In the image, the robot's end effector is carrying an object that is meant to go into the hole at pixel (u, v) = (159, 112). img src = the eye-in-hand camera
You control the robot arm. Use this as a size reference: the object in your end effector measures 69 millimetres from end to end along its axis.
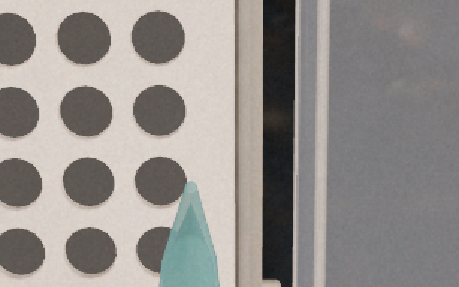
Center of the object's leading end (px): (191, 187)
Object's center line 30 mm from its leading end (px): (189, 259)
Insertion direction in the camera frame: [0.01, -0.29, 0.96]
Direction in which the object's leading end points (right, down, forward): [0.01, -0.32, 0.95]

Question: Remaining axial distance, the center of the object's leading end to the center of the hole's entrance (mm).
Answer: Hard to tell when looking along the axis: about 11 to 32 mm. A look from the side would help.
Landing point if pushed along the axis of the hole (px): (191, 154)
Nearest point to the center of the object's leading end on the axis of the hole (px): (155, 140)

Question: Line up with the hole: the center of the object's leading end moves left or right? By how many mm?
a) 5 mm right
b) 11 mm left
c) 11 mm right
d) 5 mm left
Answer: d

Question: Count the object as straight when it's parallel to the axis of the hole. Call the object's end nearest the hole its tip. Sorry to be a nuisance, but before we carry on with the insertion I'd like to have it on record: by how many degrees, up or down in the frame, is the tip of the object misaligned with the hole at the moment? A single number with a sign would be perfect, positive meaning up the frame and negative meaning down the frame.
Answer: +1.8°

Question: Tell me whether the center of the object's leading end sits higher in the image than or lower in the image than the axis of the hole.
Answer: Lower
